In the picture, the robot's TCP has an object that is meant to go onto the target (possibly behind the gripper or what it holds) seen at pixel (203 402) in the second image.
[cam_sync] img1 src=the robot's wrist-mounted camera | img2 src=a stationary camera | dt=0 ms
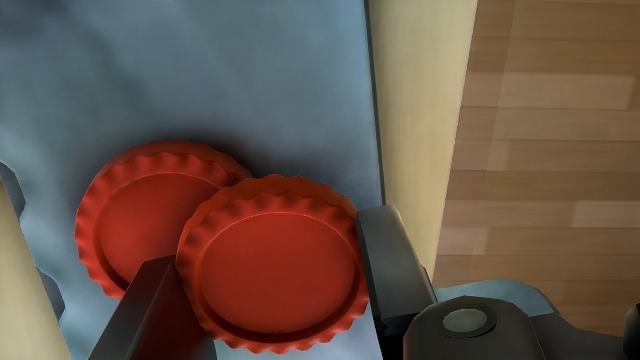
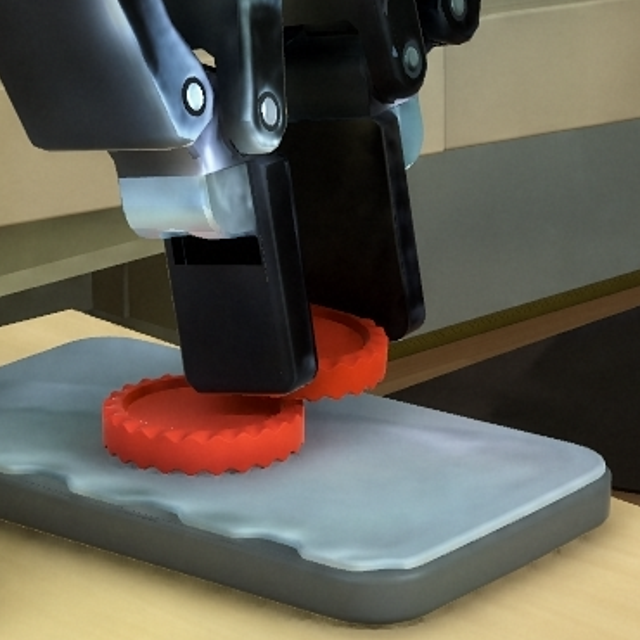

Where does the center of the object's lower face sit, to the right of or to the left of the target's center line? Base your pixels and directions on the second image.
Right

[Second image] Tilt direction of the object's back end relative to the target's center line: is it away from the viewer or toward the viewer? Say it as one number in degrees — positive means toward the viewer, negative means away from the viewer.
2

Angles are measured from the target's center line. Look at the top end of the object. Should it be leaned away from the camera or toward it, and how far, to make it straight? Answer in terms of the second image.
Away from the camera, 2 degrees

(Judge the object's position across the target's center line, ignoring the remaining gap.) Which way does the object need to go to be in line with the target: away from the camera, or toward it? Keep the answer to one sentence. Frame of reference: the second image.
It needs to go toward the camera.

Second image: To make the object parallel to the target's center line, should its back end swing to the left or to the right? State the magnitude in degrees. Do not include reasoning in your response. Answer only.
4 degrees left
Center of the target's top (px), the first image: (174, 243)
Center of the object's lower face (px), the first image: (276, 257)
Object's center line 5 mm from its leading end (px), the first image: (277, 276)
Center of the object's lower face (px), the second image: (286, 367)
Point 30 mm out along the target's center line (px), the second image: (201, 218)
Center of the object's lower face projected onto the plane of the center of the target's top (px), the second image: (286, 380)
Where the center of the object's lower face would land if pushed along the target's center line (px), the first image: (276, 249)
